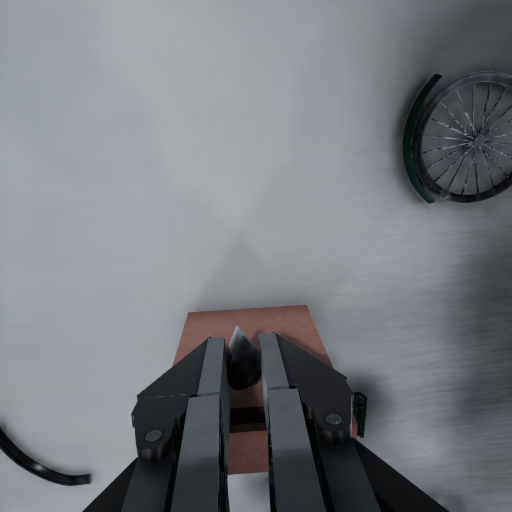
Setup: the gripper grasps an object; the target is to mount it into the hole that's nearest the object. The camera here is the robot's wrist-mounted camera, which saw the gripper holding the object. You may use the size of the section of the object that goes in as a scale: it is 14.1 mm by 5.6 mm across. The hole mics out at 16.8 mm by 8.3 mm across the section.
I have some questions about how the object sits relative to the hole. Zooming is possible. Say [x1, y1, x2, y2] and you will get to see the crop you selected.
[150, 290, 310, 450]
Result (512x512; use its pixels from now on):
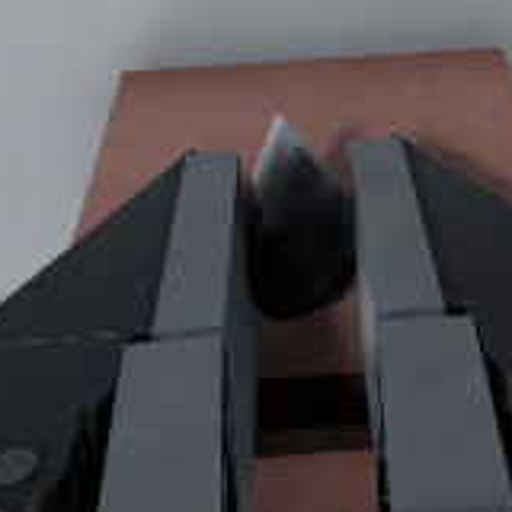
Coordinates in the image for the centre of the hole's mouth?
(305, 401)
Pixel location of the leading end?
(300, 300)
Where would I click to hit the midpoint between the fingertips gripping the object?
(301, 257)
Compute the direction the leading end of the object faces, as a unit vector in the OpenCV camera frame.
[0.02, 0.92, 0.39]
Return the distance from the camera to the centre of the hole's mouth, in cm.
14.2 cm
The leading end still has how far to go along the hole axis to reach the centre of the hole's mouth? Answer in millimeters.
6.6 mm
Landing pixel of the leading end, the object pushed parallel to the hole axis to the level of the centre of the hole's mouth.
(303, 345)
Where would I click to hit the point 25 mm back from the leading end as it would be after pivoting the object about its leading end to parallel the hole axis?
(287, 114)
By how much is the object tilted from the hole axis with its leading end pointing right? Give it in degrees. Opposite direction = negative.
-1
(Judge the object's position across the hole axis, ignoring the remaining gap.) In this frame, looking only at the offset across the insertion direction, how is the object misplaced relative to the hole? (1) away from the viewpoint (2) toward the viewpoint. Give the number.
1
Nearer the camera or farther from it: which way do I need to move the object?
Nearer the camera.
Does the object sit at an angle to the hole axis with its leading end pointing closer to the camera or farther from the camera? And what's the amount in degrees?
farther, 5 deg
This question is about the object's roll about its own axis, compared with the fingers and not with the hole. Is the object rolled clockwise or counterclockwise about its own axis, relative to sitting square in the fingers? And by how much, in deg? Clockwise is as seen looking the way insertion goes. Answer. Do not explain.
counterclockwise, 17 deg
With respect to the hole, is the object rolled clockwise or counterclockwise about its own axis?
counterclockwise
